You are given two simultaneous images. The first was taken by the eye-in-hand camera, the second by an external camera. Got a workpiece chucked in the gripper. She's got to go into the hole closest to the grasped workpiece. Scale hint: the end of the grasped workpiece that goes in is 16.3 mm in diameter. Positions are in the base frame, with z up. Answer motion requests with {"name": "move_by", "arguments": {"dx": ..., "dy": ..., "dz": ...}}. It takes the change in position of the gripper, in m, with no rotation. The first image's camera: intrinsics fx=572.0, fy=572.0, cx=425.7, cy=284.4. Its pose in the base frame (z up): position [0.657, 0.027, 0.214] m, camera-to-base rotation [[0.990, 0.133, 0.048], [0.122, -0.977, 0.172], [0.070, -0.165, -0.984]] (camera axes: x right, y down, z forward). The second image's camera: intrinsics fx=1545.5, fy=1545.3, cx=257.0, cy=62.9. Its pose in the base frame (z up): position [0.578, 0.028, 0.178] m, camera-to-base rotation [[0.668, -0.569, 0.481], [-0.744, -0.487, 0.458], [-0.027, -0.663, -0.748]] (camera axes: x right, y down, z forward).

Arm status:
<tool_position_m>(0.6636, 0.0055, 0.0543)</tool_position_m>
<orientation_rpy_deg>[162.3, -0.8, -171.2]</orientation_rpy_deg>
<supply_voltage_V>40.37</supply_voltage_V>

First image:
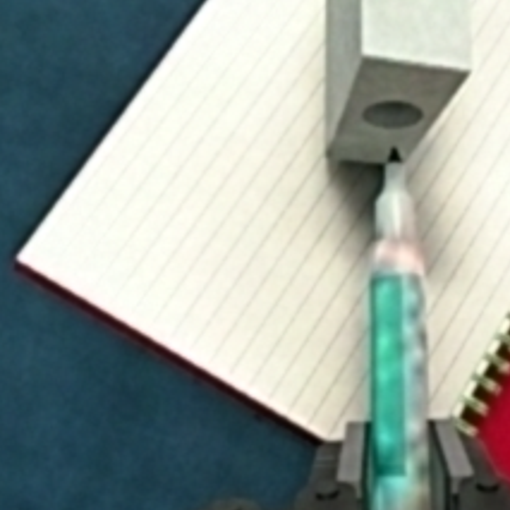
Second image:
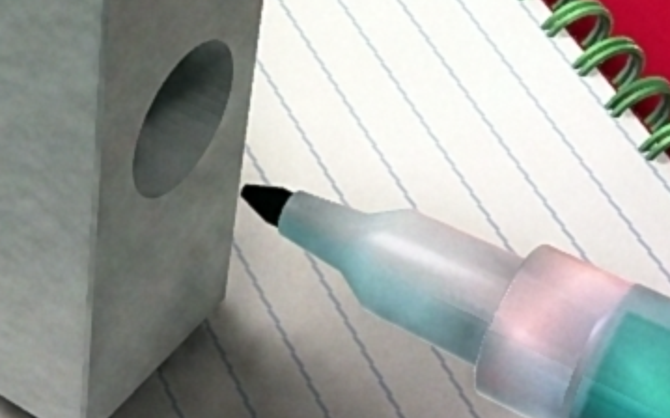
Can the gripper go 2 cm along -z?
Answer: {"name": "move_by", "arguments": {"dx": 0.0000, "dy": 0.0000, "dz": -0.0200}}
